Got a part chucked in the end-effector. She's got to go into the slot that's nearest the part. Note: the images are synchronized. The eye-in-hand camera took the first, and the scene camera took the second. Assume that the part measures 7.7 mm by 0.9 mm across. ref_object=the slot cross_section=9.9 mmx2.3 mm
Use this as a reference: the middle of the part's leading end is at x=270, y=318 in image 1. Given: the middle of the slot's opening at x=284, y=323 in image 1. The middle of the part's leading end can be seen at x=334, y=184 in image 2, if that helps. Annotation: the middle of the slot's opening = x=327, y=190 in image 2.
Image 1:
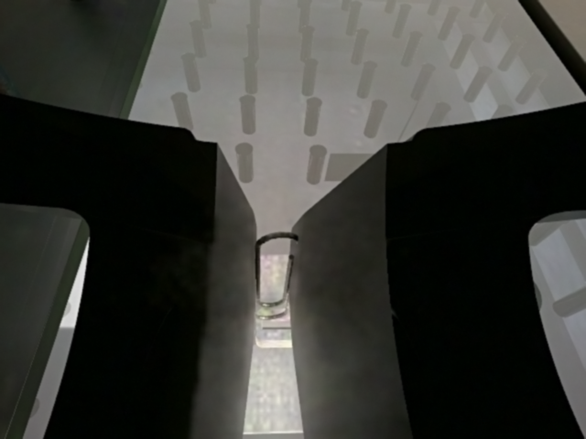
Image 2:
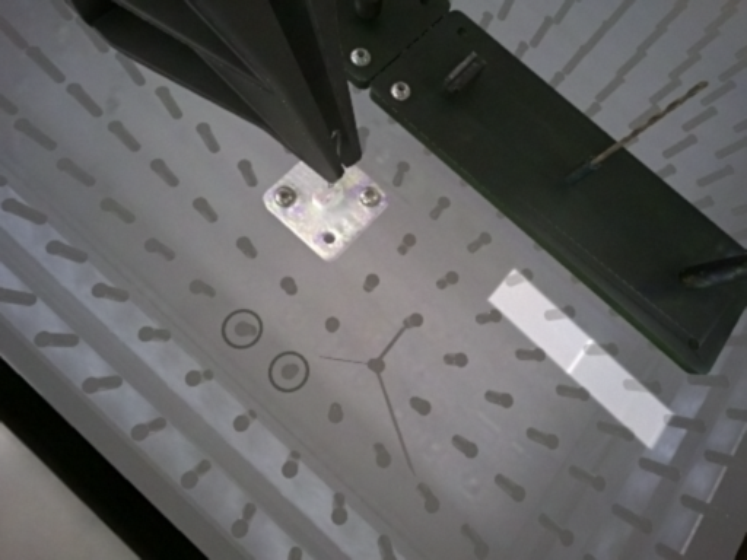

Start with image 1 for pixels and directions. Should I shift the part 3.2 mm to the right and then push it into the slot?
Not yet. Turn the part 6° clockwise, as seen from its back end. Then make that move, and guide it straight in.
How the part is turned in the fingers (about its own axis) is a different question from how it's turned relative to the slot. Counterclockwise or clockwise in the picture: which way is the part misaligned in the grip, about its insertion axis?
counterclockwise
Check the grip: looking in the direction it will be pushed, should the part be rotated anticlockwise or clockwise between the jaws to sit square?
It should be rotated clockwise between the jaws.
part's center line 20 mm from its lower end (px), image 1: x=273, y=279
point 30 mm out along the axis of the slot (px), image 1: x=293, y=261
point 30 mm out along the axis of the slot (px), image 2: x=327, y=148
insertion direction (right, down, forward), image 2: [-0.12, 0.20, 0.97]
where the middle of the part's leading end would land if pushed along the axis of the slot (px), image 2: x=334, y=186
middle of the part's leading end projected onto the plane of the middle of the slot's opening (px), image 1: x=270, y=321
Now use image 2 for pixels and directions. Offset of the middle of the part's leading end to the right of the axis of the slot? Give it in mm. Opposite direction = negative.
2.6
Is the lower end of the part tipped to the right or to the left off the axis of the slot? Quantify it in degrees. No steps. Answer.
0°
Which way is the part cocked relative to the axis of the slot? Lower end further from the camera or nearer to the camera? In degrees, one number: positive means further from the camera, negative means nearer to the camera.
1
